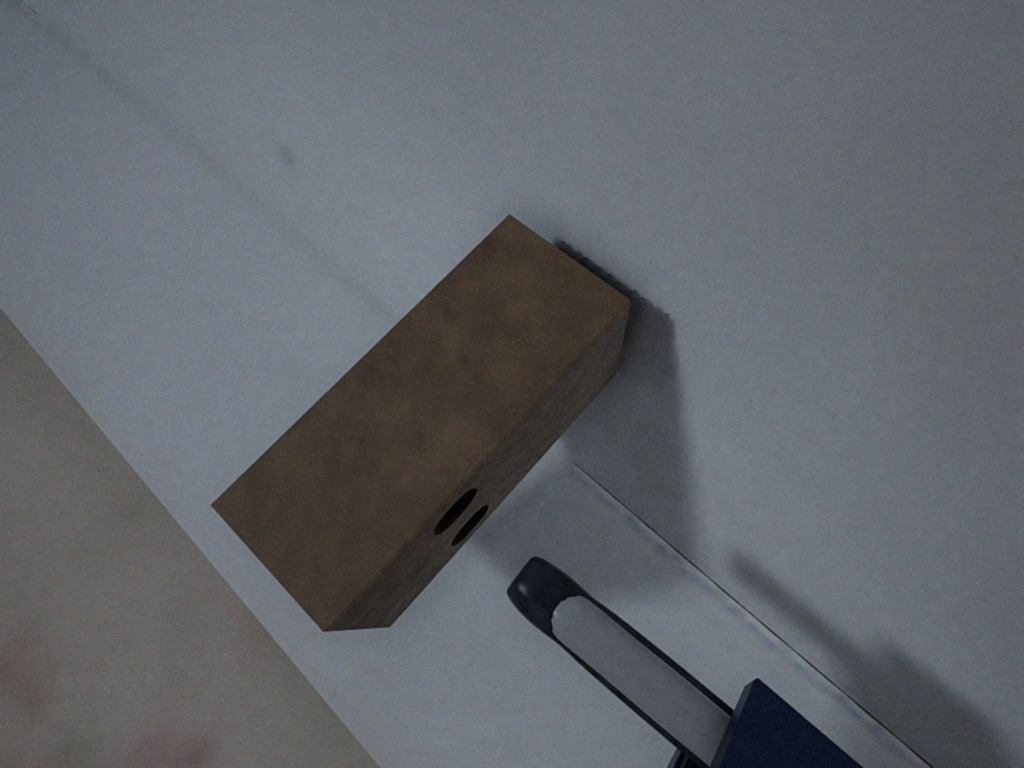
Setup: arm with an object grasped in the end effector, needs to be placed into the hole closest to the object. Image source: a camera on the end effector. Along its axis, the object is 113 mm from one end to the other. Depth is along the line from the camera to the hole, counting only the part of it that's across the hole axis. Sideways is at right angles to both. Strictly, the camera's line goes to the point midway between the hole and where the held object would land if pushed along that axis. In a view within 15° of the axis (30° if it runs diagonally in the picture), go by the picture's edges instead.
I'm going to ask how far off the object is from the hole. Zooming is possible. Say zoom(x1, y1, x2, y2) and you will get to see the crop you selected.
zoom(390, 370, 750, 730)
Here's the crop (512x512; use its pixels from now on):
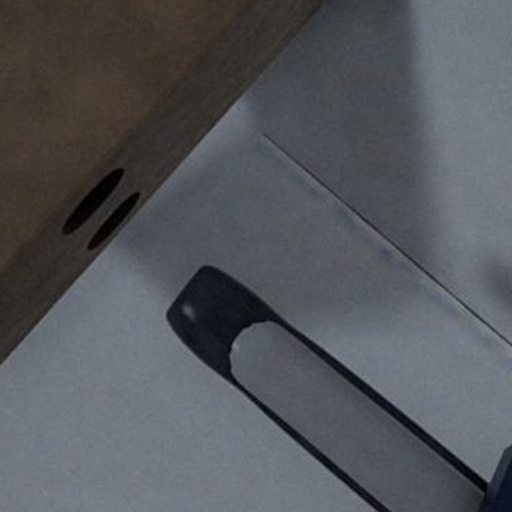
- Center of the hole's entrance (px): (93, 201)
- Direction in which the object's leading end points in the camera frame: [-0.78, -0.58, 0.25]
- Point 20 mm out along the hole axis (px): (206, 307)
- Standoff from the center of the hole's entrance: 16.4 mm
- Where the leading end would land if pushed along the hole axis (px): (92, 203)
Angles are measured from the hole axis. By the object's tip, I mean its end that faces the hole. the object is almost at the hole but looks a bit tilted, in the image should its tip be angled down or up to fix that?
its tip should be angled up.
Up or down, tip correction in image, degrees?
Up 3°
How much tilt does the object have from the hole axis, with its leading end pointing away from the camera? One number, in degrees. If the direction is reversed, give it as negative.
-2
